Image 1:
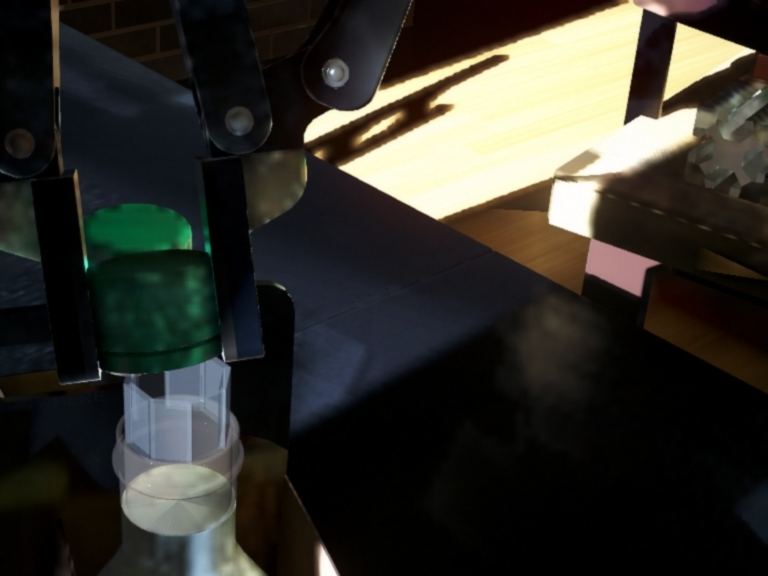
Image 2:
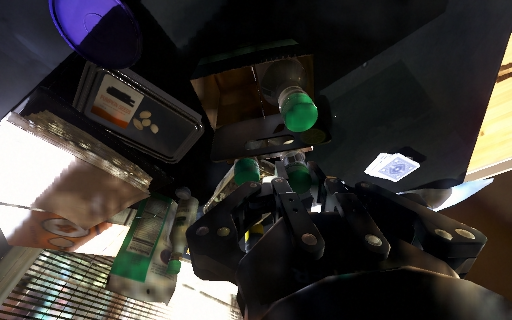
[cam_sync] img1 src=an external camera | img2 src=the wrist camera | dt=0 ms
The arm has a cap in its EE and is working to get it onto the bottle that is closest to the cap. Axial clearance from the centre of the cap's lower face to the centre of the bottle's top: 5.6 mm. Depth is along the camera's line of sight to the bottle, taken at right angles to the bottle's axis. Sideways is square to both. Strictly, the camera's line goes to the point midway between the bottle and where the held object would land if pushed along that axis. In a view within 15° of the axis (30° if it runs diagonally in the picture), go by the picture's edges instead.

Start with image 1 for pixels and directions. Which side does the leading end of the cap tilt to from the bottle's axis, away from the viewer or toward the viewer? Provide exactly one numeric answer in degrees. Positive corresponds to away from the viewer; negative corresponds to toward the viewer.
-17

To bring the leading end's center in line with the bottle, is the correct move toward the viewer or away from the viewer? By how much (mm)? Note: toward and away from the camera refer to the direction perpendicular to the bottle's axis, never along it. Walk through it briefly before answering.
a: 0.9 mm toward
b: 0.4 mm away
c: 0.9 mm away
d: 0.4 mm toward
Image 1: leading end at [160, 353], bottle at [176, 375]
Image 2: leading end at [294, 173], bottle at [296, 168]
Let g be the gap along the axis, d the offset away from image 1's camera, and s the offset to the right in image 1
s ≈ -3.0 mm
In image 1 it looks 4.2 mm out along the axis: 0.83 g + 0.56 d = 4.2
In image 2 it looks 4.0 mm out along the axis: 0.75 g - 0.61 d + 0.27 s = 4.0
Solving: g = 5.7 mm, d = -0.9 mm
Final answer: c

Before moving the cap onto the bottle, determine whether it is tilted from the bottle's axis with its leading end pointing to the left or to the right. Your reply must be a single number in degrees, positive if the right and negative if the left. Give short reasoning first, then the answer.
Leading end at [160, 353]
10 mm back along its center line: [154, 302]
If it were straight, that would be at [160, 308]
The difference has a component of 6.0 px to the left
At about 5.46 px/mm, that's 6.0 / 5.46 = 1.1 mm
Its back end leans asin(1.1 / 10) = 6° that way, so its leading end points to the right
Final answer: 6
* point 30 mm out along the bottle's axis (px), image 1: [175, 236]
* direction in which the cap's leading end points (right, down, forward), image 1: [0.08, 0.97, 0.24]
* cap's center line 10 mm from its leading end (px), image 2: [296, 179]
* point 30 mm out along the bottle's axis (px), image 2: [305, 193]
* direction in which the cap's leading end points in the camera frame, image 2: [0.02, -0.43, 0.90]
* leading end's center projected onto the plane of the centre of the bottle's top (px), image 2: [293, 169]
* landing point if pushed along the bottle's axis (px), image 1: [161, 378]
